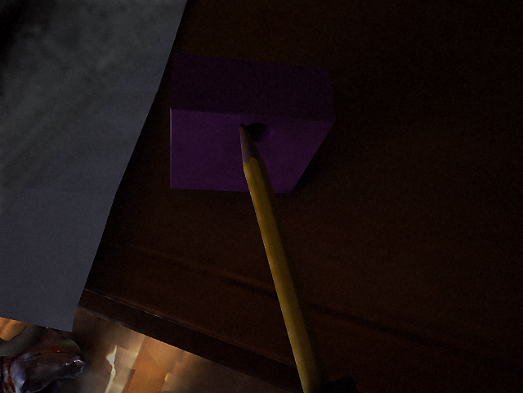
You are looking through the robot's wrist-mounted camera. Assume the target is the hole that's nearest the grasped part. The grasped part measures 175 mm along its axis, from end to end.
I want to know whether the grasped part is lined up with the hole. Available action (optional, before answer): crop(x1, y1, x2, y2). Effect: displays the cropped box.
crop(160, 50, 320, 210)
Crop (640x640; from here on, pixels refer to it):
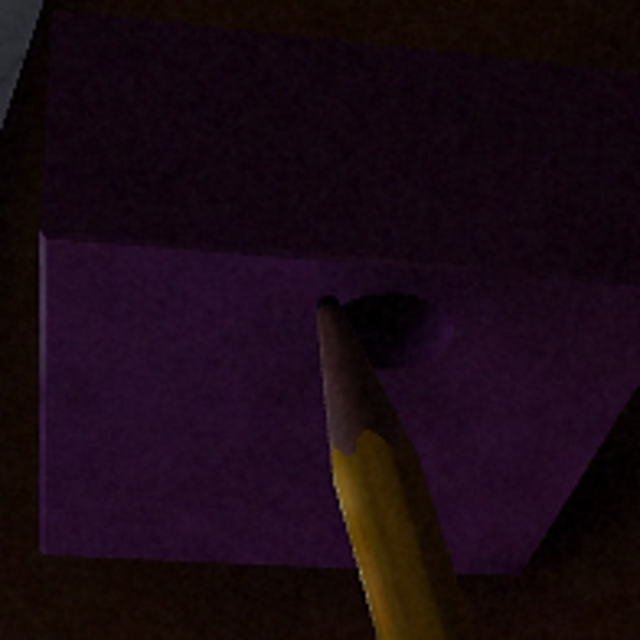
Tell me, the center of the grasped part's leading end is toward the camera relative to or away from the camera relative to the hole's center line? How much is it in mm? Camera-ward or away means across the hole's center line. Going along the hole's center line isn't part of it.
8.5 mm toward
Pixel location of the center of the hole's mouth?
[387, 332]
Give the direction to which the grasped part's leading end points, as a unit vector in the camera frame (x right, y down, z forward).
[-0.24, -0.87, 0.43]
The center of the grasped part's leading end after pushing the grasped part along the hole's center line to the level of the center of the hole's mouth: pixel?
[325, 280]
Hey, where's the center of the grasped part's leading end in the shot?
[326, 298]
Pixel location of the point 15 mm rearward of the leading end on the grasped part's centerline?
[367, 446]
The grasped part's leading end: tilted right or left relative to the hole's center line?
left
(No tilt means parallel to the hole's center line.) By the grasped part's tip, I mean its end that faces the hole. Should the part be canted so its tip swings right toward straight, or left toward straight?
Right
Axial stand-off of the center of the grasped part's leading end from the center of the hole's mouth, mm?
1.8 mm
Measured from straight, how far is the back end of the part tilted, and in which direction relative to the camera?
3°, toward the camera
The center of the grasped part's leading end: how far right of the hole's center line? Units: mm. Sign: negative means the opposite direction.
-5.2
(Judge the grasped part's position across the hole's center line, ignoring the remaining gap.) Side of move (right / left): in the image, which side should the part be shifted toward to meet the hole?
Right
